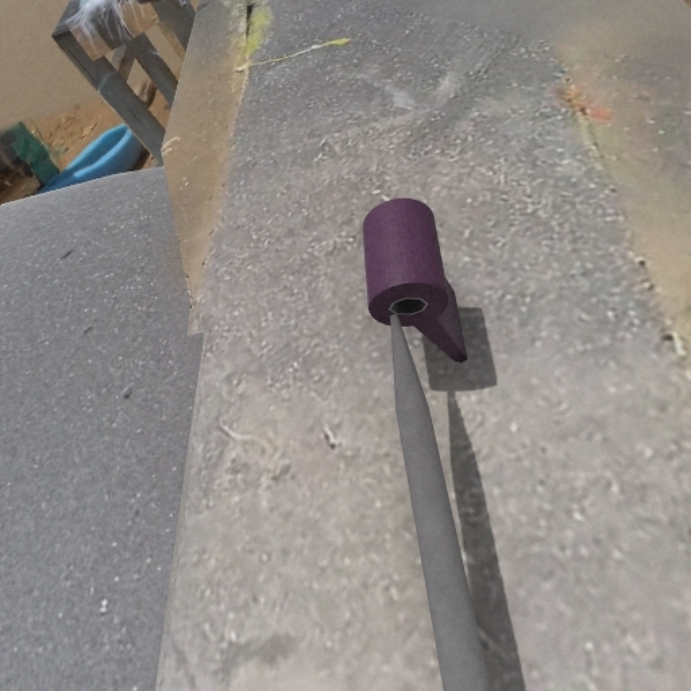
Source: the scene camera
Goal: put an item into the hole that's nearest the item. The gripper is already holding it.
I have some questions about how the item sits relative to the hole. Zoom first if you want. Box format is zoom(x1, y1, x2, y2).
zoom(300, 270, 460, 430)
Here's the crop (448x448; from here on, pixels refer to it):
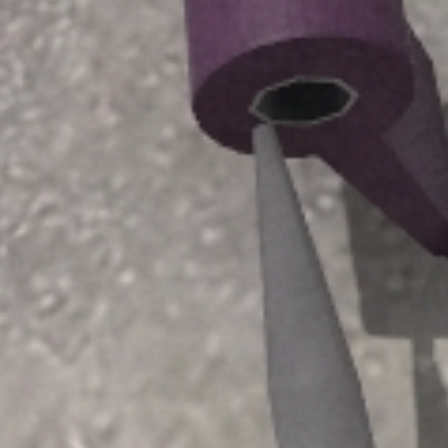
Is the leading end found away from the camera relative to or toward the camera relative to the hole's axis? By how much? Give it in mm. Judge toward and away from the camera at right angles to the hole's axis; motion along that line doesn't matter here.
away, 1 mm
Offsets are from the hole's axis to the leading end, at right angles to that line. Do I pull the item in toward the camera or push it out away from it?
Pull it in toward the camera, 1 mm.
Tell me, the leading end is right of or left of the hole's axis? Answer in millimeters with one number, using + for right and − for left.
-4
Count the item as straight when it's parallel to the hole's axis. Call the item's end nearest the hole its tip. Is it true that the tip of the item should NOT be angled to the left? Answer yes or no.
yes
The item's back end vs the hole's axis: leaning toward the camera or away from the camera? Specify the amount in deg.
away, 9 degrees
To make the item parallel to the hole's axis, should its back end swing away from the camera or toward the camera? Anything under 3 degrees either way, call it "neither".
toward
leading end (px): (263, 128)
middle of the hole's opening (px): (303, 102)
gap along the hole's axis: 1 mm
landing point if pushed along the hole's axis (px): (262, 115)
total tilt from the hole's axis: 10 degrees
